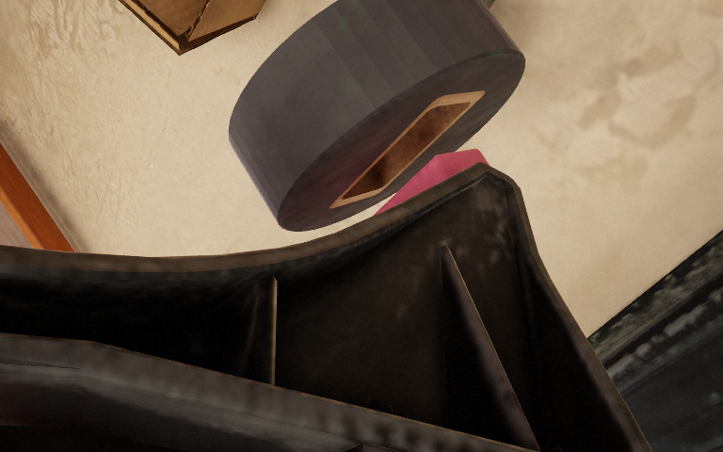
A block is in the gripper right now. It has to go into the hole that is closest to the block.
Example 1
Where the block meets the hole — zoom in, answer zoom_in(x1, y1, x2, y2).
zoom_in(240, 0, 520, 280)
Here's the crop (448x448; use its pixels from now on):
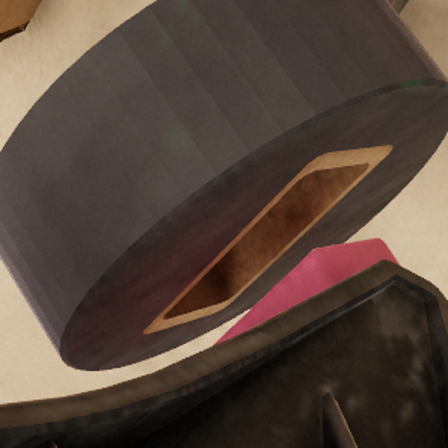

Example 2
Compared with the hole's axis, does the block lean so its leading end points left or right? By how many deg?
right, 3°

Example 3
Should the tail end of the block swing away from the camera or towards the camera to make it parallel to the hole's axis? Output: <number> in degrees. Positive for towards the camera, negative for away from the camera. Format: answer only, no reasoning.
-4

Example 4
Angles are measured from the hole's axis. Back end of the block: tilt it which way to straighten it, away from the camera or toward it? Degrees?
Away from the camera, 4°

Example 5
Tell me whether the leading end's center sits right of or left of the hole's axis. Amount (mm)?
left, 4.6 mm

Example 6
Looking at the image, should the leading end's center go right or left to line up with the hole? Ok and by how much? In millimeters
right, 4.6 mm

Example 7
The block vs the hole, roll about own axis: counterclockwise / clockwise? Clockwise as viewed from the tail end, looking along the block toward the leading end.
counterclockwise
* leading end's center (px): (273, 308)
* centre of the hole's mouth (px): (262, 244)
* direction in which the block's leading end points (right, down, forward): [-0.47, -0.84, 0.25]
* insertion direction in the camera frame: [-0.53, -0.83, 0.20]
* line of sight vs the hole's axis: 75°
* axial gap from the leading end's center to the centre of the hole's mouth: 10.9 mm
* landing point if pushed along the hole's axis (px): (240, 258)
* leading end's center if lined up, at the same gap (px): (296, 294)
